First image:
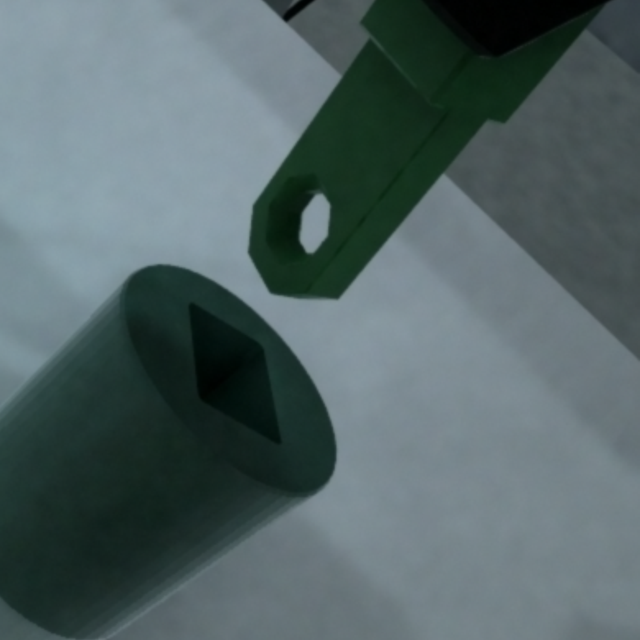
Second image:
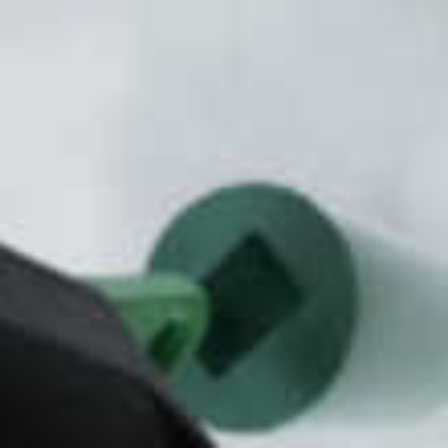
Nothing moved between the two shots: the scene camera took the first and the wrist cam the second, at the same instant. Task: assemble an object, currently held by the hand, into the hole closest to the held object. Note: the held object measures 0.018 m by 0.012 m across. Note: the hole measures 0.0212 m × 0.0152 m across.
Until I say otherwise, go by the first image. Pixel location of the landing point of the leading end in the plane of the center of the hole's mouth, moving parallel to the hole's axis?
(204, 338)
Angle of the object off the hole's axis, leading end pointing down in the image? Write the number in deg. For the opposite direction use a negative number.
9
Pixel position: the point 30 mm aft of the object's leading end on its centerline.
(406, 101)
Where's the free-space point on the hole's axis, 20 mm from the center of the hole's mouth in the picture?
(333, 285)
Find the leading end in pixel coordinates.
(274, 276)
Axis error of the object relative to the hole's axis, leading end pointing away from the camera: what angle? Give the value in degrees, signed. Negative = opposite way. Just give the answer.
7
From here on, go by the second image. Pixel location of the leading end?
(181, 335)
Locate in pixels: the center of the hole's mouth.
(234, 305)
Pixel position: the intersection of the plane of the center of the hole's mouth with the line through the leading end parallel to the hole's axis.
(235, 343)
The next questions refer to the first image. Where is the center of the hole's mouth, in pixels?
(233, 370)
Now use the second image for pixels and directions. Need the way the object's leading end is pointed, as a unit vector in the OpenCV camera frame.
[0.63, 0.01, 0.78]
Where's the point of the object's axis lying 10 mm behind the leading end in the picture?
(147, 339)
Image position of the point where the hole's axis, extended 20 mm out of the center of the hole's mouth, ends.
(158, 289)
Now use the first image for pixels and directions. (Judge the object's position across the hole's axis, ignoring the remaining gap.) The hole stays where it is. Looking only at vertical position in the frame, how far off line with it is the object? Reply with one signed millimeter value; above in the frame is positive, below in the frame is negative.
+6 mm
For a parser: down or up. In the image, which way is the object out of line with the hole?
up
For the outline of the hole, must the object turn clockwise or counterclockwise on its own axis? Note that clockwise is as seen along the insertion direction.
clockwise
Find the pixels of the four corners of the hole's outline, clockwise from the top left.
(187, 299), (262, 345), (282, 447), (198, 399)
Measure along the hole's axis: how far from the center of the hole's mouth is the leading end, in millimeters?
15 mm
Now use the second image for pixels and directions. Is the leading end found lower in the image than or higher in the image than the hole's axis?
lower
